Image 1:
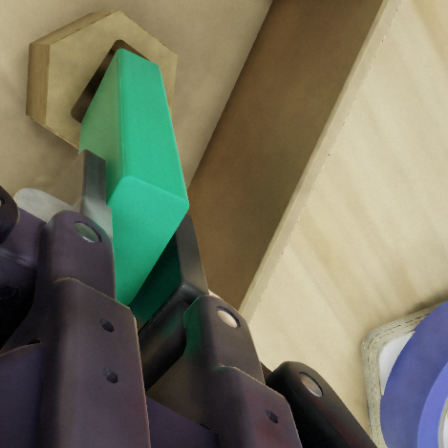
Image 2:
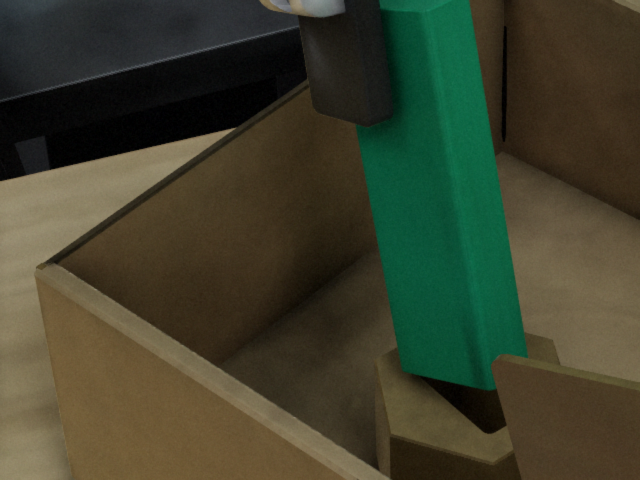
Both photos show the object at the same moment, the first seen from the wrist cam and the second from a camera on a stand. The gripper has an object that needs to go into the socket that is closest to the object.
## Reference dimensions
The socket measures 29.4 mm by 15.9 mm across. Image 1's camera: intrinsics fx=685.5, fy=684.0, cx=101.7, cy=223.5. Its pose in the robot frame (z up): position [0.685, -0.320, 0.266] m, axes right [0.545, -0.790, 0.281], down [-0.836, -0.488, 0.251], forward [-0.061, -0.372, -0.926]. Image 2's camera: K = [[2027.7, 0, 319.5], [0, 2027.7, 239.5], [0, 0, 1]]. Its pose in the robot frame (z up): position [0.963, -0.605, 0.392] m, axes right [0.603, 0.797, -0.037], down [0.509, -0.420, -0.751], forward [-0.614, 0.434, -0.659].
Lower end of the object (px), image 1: (120, 96)
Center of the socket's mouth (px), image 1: (112, 89)
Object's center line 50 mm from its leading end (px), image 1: (123, 162)
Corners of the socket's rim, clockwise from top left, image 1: (118, 36), (156, 65), (107, 141), (68, 114)
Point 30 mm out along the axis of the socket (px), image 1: (143, 97)
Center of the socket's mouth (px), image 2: (473, 385)
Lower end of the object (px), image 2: (465, 368)
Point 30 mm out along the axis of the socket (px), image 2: (474, 291)
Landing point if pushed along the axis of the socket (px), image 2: (464, 386)
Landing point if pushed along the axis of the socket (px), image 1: (114, 95)
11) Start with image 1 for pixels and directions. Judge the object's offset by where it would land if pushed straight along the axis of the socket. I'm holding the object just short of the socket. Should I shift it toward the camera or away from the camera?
I should shift it toward the camera.
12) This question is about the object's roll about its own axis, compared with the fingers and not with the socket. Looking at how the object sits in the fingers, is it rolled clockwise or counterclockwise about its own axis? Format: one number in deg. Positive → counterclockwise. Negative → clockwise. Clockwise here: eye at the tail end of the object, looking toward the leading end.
9.7
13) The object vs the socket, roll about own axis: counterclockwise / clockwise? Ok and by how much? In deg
Counterclockwise, 11.4°
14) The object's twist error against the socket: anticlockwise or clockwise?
The twist error is anticlockwise.
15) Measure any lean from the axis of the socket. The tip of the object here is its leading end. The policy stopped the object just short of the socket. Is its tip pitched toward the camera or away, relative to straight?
Its tip is pitched away from the camera.
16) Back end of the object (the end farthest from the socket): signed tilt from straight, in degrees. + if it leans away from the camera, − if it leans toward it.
-12.7°
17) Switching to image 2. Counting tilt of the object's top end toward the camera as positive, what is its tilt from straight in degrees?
-19.8°
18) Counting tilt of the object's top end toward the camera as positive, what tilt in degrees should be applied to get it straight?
19.8°
